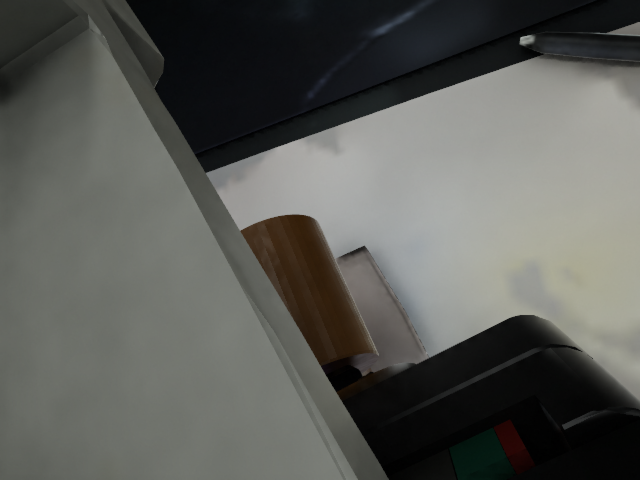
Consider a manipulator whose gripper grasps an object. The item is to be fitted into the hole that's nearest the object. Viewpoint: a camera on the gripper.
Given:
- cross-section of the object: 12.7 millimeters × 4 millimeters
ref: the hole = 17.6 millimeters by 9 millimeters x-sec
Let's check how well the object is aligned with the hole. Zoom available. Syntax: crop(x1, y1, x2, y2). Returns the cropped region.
crop(260, 310, 420, 470)
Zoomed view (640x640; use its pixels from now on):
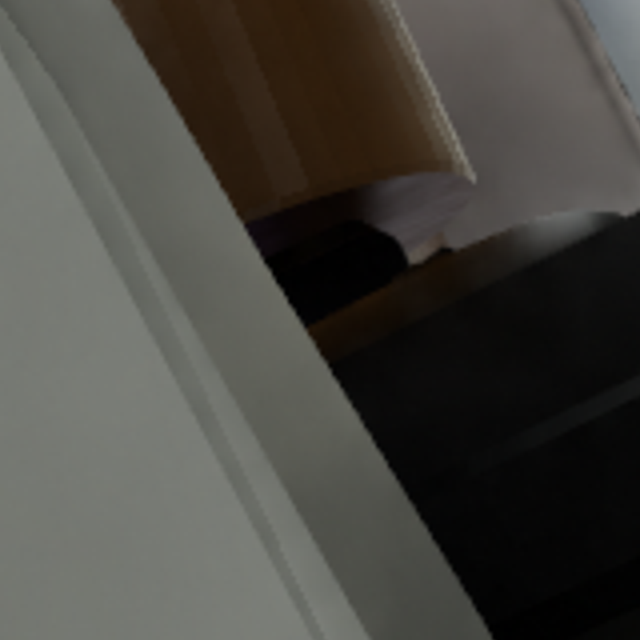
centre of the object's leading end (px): (299, 265)
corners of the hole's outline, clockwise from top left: (97, 340), (352, 216), (387, 233), (146, 350)
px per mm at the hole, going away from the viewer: 3.3
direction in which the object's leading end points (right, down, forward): [-0.40, -0.84, 0.38]

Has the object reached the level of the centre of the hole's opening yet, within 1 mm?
yes
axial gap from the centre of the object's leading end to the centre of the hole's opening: 0.6 mm
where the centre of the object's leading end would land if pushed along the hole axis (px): (296, 257)
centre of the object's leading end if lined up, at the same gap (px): (249, 294)

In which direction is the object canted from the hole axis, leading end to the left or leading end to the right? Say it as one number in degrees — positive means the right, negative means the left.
-1

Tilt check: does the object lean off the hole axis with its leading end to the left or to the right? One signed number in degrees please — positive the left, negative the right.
+1

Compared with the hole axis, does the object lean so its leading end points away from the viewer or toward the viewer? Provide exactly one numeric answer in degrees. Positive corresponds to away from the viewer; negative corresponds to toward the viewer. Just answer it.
-3

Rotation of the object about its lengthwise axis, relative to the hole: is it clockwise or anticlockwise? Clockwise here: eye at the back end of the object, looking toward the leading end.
clockwise

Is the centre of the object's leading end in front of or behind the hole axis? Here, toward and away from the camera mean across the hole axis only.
in front

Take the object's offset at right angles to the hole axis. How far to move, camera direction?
1.9 mm away from the camera.
